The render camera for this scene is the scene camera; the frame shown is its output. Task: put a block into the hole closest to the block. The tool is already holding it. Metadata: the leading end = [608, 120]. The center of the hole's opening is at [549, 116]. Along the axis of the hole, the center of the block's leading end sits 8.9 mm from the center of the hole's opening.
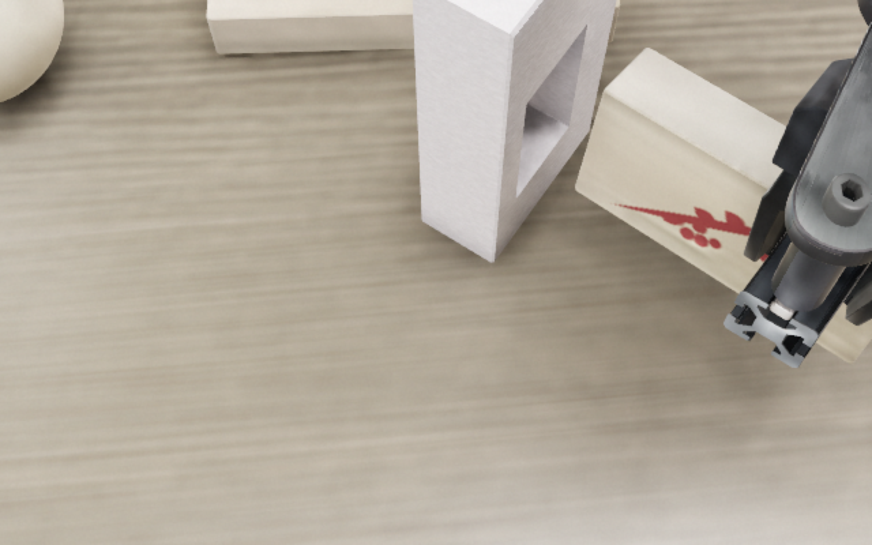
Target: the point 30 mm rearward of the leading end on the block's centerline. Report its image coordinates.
[744, 203]
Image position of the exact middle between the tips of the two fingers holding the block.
[840, 240]
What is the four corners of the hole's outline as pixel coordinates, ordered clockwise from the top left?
[587, 23], [569, 126], [515, 199], [526, 104]
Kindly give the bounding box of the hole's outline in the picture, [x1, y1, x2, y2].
[515, 23, 587, 199]
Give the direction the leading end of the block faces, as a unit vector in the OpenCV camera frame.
[-0.79, -0.54, 0.29]
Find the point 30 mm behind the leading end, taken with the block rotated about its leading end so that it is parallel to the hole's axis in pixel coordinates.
[749, 198]
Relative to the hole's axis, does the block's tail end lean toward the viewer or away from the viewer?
Toward
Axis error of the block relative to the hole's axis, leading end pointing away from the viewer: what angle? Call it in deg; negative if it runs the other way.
3
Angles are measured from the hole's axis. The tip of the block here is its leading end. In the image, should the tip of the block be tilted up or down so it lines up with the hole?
down
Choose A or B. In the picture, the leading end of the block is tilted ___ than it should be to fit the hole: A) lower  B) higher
B
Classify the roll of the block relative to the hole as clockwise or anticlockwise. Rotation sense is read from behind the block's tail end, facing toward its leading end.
Clockwise
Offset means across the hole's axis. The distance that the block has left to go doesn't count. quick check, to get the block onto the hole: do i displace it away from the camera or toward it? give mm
toward the camera, 6.4 mm
